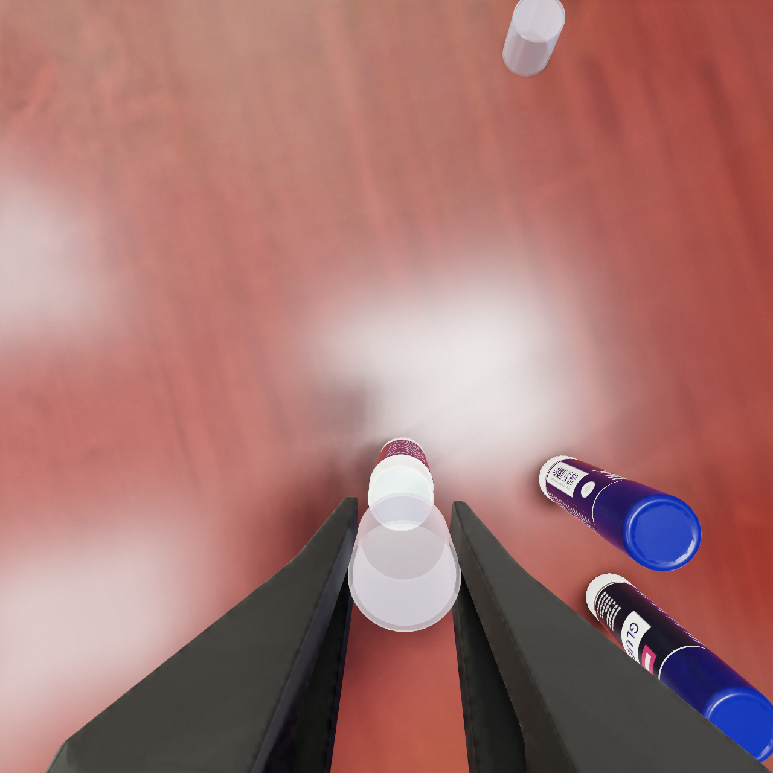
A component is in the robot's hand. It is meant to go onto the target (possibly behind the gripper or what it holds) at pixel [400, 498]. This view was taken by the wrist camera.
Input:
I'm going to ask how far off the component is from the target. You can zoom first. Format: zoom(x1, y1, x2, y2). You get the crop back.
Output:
zoom(240, 400, 450, 610)
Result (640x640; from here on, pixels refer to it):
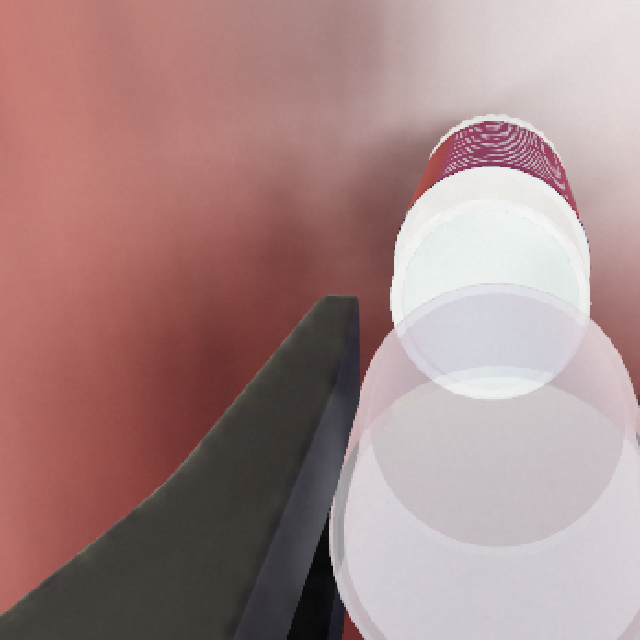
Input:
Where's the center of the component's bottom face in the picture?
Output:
[497, 420]
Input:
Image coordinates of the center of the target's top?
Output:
[490, 300]
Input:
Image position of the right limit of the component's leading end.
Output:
[636, 421]
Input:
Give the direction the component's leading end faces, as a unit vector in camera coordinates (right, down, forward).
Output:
[0.02, -0.02, 1.00]
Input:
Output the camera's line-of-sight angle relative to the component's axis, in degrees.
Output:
19.6
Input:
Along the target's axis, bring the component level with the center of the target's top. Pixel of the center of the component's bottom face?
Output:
[498, 335]
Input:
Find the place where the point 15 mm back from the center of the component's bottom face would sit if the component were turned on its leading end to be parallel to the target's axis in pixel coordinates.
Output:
[496, 479]
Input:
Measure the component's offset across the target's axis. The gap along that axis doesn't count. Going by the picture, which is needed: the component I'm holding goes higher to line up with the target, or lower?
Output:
higher
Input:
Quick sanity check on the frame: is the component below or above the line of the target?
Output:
Below
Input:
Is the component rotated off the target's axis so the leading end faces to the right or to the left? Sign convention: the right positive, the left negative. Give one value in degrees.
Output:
-0.9
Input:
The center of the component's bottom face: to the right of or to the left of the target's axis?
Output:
right
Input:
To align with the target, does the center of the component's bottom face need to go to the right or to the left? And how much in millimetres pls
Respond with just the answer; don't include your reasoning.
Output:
0.9 mm left
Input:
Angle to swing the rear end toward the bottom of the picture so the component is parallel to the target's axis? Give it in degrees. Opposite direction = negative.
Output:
-2.1
